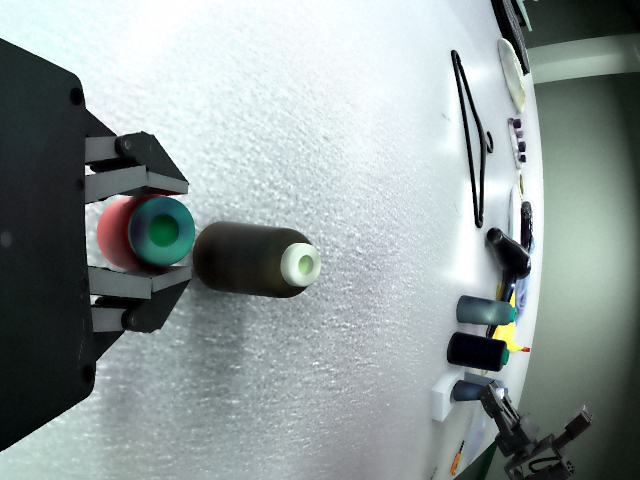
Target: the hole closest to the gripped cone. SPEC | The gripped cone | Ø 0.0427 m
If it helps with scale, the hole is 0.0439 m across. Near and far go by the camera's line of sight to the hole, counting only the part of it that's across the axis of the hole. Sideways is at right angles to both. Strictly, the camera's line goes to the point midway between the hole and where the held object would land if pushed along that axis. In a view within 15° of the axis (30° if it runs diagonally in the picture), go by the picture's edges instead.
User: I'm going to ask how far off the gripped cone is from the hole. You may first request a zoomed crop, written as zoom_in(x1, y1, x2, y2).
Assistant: zoom_in(430, 340, 530, 440)
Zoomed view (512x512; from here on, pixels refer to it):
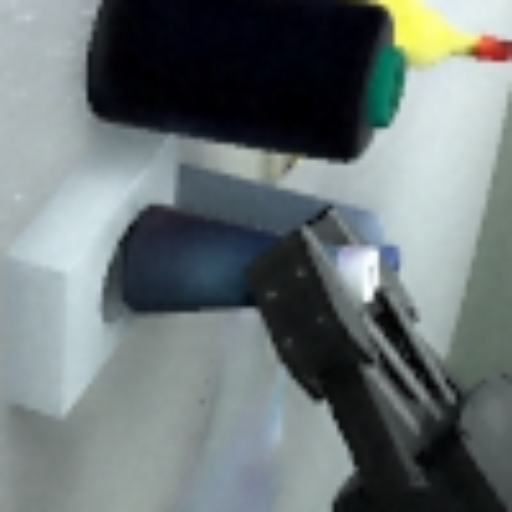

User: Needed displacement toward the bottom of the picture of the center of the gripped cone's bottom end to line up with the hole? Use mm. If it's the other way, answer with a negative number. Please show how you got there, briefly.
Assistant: Leading end at (141,258), hole at (126,270)
Gap along the axis ≈ 7.1 mm
Pushed straight in, it lands at (124,254)
Its miss has a component of 15.6 px toward the top of the picture
Scale that way ≈ 2.65 px/mm
Offset = 15.6 / 2.65 = 5.9 mm
Final answer: 5.9

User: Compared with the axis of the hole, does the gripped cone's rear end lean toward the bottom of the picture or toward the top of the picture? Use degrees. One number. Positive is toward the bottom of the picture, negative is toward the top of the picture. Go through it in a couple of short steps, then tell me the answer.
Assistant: Leading end at (141,258)
50 mm back along its center line: (266,269)
If it were straight, that would be at (263,288)
The difference has a component of 19.5 px toward the top of the picture
At about 2.78 px/mm, that's 19.5 / 2.78 = 7.0 mm
Its rear end leans asin(7.0 / 50) = 8° that way, so its leading end points toward the bottom of the picture
Final answer: -8
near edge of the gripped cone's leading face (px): (120,253)
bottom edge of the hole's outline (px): (107,325)
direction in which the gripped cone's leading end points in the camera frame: [-0.67, 0.15, 0.72]
